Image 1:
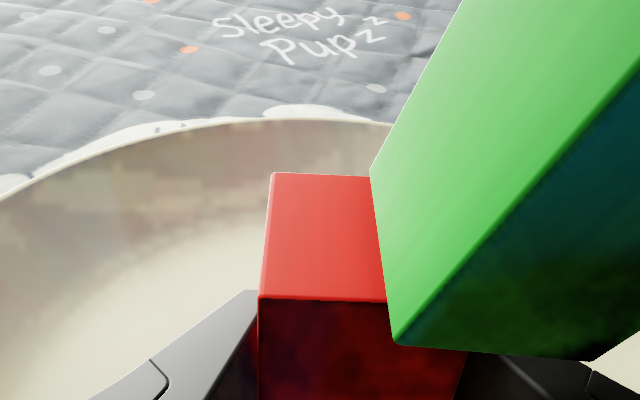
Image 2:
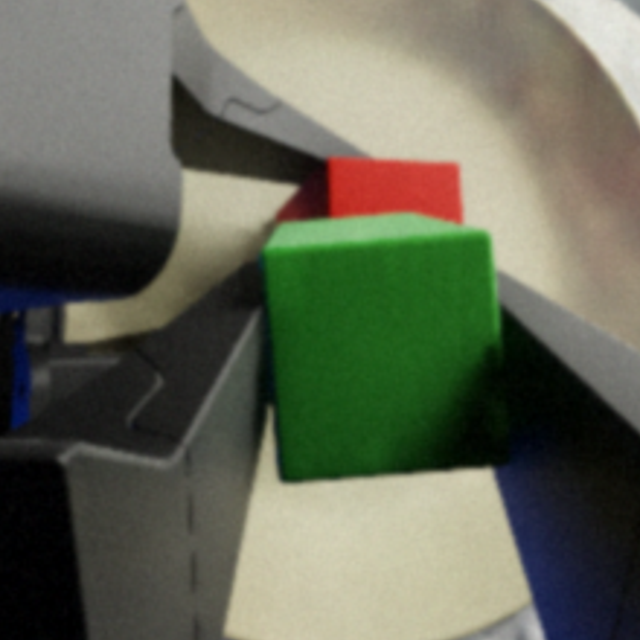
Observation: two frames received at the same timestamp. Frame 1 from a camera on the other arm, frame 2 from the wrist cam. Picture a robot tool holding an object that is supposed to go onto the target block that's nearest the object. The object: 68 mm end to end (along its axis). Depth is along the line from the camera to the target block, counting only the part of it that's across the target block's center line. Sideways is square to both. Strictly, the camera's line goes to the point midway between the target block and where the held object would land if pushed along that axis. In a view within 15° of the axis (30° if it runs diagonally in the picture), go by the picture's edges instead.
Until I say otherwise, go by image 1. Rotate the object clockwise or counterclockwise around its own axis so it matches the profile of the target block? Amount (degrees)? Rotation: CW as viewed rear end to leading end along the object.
Clockwise, 5°
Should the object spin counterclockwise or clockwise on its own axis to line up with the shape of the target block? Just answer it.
Clockwise
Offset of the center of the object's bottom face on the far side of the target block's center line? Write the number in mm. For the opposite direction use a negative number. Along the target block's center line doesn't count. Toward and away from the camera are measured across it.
-9
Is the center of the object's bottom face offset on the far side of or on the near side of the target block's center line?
Near side
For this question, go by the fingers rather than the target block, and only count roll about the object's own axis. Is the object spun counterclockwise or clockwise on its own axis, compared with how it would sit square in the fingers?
Counterclockwise
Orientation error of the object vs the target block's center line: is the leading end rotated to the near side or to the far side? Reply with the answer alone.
Far side
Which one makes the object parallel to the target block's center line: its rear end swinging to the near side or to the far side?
Far side
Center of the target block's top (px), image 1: [364, 228]
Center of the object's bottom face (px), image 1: [472, 261]
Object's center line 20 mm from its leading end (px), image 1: [558, 166]
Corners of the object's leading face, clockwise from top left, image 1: [366, 169], [532, 198], [592, 365], [390, 347]
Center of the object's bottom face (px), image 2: [350, 285]
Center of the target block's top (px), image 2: [398, 228]
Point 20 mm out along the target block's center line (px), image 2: [432, 210]
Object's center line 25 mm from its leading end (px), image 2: [359, 304]
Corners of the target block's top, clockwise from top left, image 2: [325, 155], [461, 160], [471, 301], [329, 301]
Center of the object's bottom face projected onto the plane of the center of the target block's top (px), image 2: [342, 288]
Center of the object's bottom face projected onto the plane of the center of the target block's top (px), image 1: [463, 292]
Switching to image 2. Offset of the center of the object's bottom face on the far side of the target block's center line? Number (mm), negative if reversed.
-18
